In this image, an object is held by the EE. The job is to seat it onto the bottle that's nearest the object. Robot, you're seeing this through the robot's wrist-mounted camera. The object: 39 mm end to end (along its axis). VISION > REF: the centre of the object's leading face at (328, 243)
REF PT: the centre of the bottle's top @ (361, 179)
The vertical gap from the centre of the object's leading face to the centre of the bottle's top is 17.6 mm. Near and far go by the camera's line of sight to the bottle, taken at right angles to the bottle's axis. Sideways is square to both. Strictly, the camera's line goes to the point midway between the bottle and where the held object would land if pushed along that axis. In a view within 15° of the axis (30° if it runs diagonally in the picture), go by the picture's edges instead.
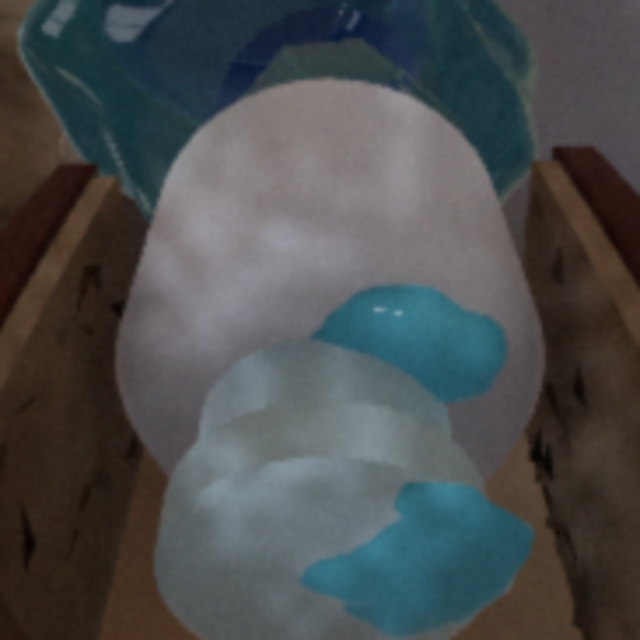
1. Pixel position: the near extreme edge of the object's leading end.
(240, 99)
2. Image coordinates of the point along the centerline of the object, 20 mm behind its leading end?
(330, 383)
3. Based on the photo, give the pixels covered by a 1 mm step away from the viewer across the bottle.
8.5
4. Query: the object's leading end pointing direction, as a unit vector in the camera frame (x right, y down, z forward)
[-0.03, -0.60, 0.80]
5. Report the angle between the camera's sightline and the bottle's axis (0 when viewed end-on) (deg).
22
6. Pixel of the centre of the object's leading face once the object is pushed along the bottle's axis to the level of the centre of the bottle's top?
(299, 182)
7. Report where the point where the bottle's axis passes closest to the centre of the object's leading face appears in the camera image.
(401, 239)
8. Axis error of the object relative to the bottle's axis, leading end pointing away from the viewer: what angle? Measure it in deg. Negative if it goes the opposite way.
-2
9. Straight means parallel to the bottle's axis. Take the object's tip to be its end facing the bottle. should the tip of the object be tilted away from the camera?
yes
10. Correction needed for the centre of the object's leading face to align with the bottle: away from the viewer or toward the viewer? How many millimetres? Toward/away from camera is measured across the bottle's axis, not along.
3 mm away
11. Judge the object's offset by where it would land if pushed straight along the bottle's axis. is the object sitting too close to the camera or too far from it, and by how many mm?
too close to the camera, 3 mm
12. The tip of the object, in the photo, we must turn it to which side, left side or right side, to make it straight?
left
